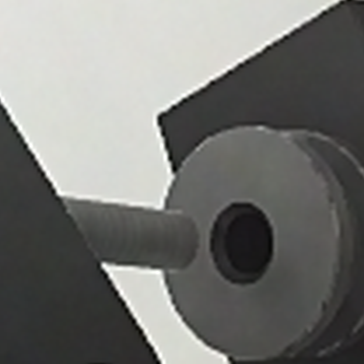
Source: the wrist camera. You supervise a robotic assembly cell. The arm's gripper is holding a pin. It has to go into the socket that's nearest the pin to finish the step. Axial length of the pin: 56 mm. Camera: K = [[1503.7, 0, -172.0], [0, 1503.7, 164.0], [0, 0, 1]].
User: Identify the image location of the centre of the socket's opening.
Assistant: (241, 243)
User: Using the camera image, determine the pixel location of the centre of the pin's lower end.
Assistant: (184, 242)
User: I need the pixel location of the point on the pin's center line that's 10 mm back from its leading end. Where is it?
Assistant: (106, 233)
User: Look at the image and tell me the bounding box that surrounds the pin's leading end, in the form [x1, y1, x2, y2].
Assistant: [163, 212, 205, 272]
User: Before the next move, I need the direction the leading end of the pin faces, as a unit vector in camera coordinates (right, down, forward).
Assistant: [0.87, 0.12, 0.48]
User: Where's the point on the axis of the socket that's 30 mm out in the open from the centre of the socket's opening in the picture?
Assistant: (16, 242)
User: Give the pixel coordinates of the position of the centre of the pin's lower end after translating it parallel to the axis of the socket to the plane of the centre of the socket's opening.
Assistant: (244, 242)
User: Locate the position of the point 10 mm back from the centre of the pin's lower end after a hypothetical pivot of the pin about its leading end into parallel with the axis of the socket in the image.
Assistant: (110, 242)
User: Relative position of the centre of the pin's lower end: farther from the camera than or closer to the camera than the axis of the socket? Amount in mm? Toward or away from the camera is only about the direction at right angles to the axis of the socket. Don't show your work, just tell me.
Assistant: 0.3 mm closer
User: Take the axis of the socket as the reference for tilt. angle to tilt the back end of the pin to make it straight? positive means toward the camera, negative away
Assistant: +4°
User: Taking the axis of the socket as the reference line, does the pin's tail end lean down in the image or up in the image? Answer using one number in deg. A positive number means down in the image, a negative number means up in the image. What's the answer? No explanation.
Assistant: -5
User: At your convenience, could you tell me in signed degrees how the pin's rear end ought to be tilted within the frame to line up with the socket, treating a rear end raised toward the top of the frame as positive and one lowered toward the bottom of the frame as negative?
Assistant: -5°
